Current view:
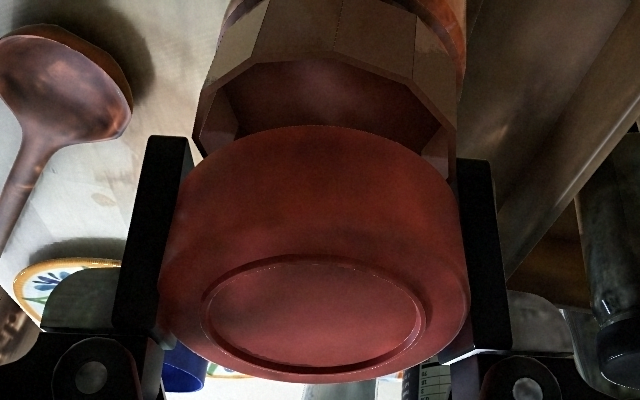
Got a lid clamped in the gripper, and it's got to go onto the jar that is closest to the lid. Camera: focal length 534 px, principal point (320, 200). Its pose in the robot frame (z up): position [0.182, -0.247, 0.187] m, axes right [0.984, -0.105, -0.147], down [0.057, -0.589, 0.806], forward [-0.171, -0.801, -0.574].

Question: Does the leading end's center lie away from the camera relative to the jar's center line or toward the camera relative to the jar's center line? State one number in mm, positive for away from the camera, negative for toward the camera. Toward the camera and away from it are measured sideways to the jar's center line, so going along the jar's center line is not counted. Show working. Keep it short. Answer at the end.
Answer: Leading end at (315, 233), jar at (322, 157)
Gap along the axis ≈ 8.0 mm
Pushed straight on, it lands at (321, 201)
Its miss has a component of 43.6 px away from the camera
Scale that way ≈ 3.04 px/mm
Offset = 43.6 / 3.04 = 14.3 mm
Final answer: 14.3

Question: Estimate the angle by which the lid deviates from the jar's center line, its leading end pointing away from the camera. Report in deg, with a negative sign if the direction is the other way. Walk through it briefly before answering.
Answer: Leading end at (315, 233)
20 mm back along its center line: (313, 323)
If it were straight, that would be at (299, 328)
The difference has a component of 5.8 px toward the camera
At about 2.15 px/mm, that's 5.8 / 2.15 = 2.7 mm
Its rear end leans asin(2.7 / 20) = 8° that way, so its leading end points away from the camera
Final answer: 8

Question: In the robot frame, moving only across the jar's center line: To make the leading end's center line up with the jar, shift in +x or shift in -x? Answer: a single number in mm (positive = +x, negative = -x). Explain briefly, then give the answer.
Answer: Move right ≈ -1.4 mm, along [0.98, -0.21, 0.00]
Move away from the camera ≈ -14.3 mm, along [-0.21, -0.98, 0.00]
x: -1.4 × 0.98 + -14.3 × -0.21 = 1.6 mm
Final answer: 1.6

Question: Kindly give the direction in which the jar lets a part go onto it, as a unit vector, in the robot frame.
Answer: [0.00, 0.00, -1.00]

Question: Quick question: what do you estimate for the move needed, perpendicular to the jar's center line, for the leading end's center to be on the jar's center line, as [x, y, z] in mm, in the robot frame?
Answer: [1.7, 14.3, 0.0]

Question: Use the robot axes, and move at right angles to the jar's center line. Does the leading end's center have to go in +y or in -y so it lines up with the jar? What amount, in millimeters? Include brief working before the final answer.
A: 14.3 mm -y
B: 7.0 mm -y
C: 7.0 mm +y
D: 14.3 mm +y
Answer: Move right ≈ -1.4 mm, along [0.98, -0.21, 0.00]
Move away from the camera ≈ -14.3 mm, along [-0.21, -0.98, 0.00]
y: -1.4 × -0.21 + -14.3 × -0.98 = 14.3 mm
Final answer: D
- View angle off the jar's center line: 50°
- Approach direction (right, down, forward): [0.15, -0.81, 0.57]
